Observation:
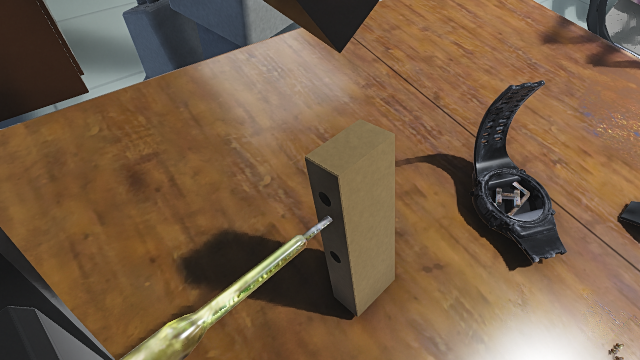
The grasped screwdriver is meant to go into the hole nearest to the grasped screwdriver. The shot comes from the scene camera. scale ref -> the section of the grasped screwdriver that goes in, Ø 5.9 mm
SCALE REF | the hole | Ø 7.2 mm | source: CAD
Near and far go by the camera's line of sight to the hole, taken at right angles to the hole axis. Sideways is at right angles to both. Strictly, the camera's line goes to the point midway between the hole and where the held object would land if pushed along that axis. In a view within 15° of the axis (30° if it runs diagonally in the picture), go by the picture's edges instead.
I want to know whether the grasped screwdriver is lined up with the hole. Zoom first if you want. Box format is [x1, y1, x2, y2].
[260, 180, 370, 290]
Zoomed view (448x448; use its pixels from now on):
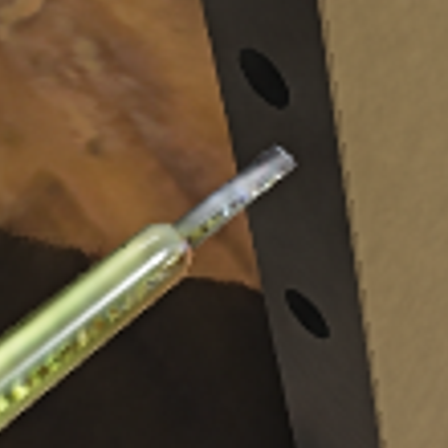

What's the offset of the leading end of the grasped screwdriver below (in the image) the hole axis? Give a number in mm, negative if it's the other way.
7.1

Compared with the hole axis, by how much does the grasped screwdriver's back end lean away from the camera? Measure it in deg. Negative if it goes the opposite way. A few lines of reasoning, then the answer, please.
If it were straight, the grasped screwdriver would be seen about 66° from end-on
It's seen about 66° from end-on
Its back end leans 66 - 66 = 0°
So: 0

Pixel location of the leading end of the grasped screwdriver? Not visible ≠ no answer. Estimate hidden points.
(285, 154)

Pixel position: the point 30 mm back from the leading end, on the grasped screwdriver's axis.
(40, 349)

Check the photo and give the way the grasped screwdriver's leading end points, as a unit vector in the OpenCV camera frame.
[0.73, -0.52, 0.45]

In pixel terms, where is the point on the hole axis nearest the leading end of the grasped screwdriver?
(240, 96)

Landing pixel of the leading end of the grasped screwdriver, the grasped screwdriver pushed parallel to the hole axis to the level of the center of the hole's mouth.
(309, 135)
